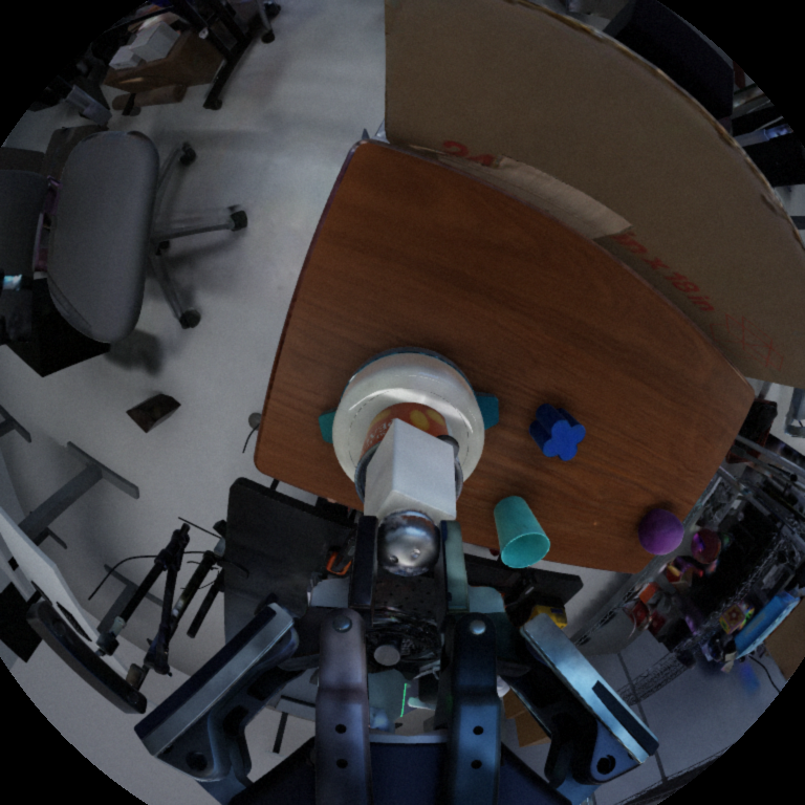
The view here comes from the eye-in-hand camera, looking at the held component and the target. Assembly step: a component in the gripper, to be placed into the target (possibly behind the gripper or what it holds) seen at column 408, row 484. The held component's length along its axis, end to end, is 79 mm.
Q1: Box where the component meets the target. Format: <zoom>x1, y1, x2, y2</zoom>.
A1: <zoom>190, 250, 590, 650</zoom>
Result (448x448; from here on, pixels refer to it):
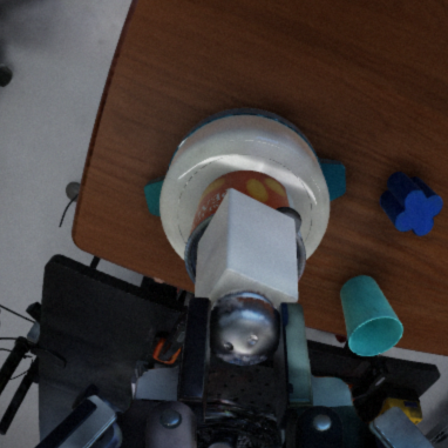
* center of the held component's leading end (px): (245, 231)
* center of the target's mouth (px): (245, 262)
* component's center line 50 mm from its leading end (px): (245, 296)
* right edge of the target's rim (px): (299, 262)
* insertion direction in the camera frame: [0.03, -0.35, 0.94]
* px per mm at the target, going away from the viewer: 1.5
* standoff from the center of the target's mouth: 5.9 mm
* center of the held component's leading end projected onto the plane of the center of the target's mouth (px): (245, 225)
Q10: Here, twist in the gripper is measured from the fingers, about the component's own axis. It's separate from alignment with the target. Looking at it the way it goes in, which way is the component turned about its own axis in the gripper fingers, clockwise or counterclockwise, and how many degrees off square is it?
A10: 24° clockwise
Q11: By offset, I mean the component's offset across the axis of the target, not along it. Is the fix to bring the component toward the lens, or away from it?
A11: Away from the lens, 22.3 mm.
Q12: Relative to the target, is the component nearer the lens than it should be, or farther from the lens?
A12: Nearer
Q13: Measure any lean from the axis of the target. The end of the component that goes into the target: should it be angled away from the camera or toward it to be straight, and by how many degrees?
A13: Toward the camera, 2°
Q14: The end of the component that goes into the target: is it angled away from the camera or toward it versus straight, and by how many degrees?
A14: Away from the camera, 2°
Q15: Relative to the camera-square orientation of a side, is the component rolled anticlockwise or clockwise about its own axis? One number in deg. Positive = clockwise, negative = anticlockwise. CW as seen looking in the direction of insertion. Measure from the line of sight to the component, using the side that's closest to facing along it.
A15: +28
